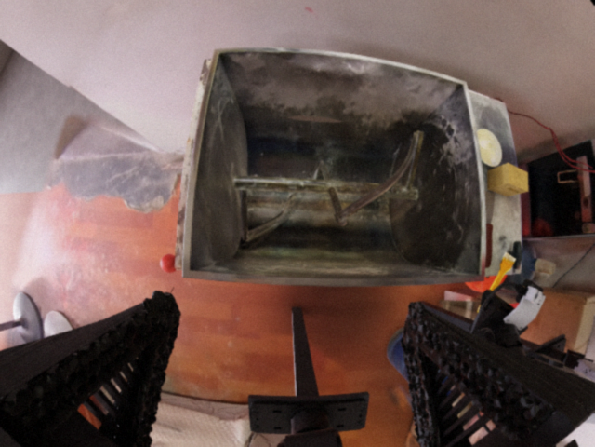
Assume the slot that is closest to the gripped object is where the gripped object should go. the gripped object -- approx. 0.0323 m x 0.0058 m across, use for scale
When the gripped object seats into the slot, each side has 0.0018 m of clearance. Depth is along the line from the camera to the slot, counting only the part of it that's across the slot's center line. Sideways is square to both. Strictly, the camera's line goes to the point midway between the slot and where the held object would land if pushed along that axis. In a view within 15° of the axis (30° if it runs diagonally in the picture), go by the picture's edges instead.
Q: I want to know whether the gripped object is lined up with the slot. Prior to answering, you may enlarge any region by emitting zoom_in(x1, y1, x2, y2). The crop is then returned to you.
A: zoom_in(410, 150, 580, 320)
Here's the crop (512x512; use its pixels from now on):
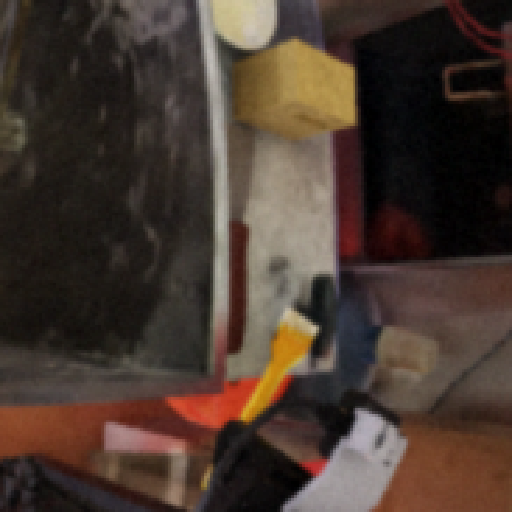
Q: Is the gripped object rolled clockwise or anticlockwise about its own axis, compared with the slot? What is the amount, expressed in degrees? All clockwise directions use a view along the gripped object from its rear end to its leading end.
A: Can't tell exactly from this view: probably between 3.0° clockwise and 26.0° anticlockwise. I'd look again from closer, or from another side.
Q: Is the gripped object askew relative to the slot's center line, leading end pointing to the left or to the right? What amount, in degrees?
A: right, 21.4°
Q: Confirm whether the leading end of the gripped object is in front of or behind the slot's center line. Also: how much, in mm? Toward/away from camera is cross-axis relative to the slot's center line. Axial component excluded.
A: Unclear from this view: probably between 9.0 mm in front and 16.0 mm behind. I'd look again from closer, or from another side.
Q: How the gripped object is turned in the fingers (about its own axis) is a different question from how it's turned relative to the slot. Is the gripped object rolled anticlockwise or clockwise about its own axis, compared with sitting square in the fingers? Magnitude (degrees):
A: Can't tell exactly from this view: probably between 24.0° clockwise and 5.0° anticlockwise. I'd look again from closer, or from another side.
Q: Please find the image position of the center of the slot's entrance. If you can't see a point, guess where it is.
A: [312, 121]
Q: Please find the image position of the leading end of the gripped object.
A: [303, 317]
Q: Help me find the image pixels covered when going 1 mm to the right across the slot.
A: 1.4
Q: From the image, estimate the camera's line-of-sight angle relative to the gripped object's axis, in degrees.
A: 84.7°
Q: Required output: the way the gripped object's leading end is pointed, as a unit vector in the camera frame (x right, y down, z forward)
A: [0.42, -0.89, -0.18]
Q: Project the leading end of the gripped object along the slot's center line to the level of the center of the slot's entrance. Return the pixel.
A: [313, 120]
